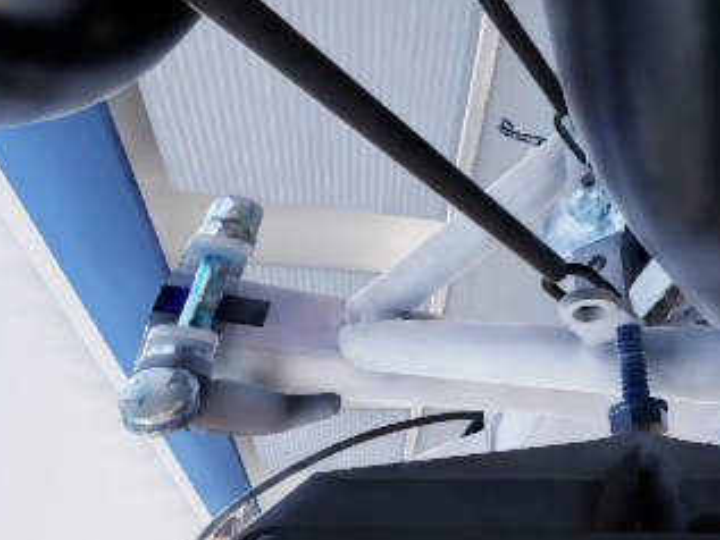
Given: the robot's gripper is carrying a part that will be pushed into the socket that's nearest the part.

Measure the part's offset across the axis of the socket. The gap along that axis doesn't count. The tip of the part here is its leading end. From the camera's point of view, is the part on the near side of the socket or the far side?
The far side.
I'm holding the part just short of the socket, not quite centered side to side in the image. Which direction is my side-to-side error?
Rightward.
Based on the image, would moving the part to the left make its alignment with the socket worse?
No
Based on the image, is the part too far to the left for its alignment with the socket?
No
